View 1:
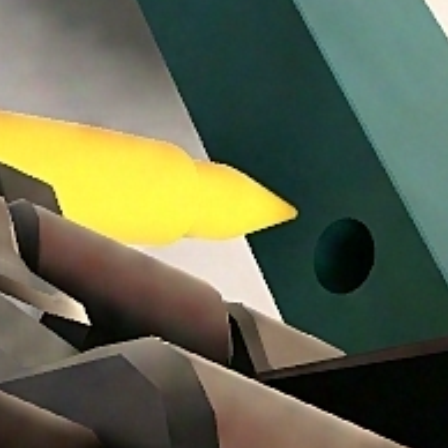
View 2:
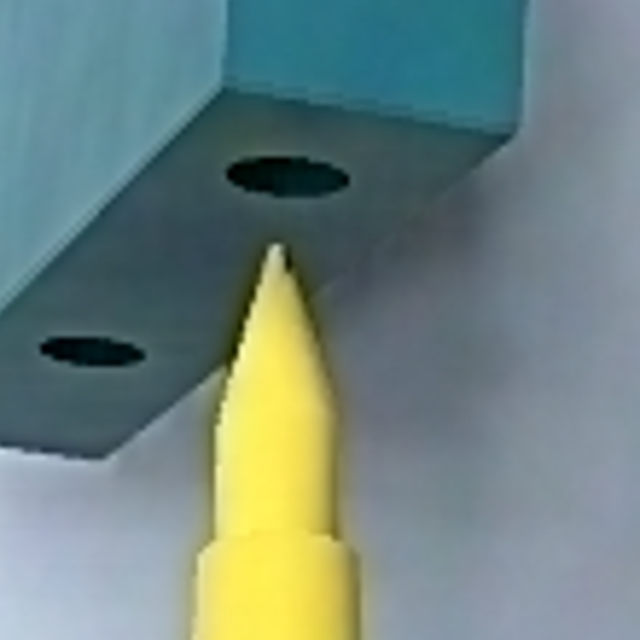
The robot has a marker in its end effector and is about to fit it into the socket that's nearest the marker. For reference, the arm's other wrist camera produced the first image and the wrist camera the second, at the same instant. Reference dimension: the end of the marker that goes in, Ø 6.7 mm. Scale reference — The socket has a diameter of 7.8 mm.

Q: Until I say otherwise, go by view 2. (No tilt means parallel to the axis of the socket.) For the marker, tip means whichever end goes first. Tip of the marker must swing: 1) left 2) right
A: 2
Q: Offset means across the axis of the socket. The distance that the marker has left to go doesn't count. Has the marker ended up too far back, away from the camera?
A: Yes
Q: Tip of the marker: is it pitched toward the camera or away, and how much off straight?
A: Away, 10.0°
